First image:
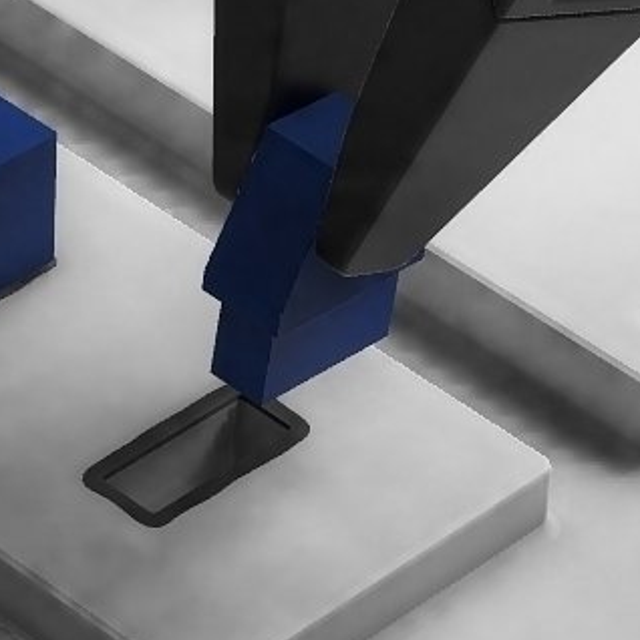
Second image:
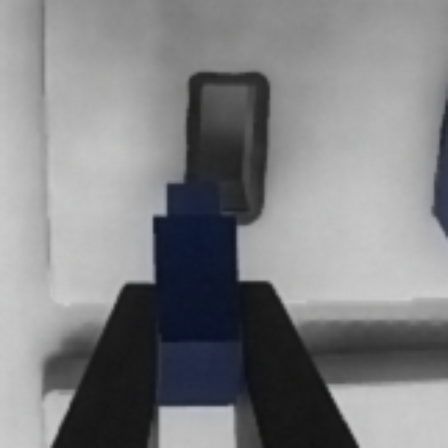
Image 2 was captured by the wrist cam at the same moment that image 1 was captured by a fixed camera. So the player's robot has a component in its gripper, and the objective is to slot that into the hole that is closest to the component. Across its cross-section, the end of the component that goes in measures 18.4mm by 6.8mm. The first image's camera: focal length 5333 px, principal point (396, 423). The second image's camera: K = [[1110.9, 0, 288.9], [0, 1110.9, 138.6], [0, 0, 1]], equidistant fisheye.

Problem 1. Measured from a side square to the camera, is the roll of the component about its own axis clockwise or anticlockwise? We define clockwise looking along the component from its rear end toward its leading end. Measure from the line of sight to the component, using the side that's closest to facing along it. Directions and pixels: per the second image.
clockwise
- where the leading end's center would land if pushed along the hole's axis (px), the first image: (293, 440)
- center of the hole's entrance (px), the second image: (226, 150)
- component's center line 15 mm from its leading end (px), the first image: (320, 229)
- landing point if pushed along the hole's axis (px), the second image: (187, 203)
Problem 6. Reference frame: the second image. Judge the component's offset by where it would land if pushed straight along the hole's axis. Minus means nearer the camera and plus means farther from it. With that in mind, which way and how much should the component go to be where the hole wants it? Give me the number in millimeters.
-7 mm
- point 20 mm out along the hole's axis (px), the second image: (240, 219)
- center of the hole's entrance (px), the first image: (197, 452)
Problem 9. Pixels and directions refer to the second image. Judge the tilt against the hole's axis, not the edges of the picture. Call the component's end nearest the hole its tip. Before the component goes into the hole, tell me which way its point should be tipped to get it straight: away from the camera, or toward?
Away
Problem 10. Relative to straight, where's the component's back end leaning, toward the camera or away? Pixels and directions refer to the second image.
It's leaning away from the camera.
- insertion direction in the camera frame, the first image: [-0.06, 0.77, 0.64]
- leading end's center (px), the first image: (299, 353)
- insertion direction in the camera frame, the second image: [-0.14, -0.41, 0.90]
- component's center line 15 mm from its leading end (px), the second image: (195, 312)
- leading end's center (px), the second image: (192, 242)
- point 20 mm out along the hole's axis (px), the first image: (205, 292)
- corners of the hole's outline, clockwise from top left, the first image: (99, 477), (240, 392), (294, 427), (153, 515)
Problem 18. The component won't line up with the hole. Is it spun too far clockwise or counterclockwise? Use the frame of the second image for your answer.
It's spun 2° too far counterclockwise.
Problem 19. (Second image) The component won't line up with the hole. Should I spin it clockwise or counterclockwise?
Spin it 2° clockwise.
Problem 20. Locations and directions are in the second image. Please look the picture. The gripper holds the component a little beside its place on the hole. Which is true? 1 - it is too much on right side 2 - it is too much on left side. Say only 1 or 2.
2
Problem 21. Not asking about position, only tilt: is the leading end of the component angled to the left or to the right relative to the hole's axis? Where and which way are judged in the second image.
right
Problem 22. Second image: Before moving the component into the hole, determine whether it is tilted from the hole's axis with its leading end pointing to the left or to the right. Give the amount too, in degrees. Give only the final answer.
3° right
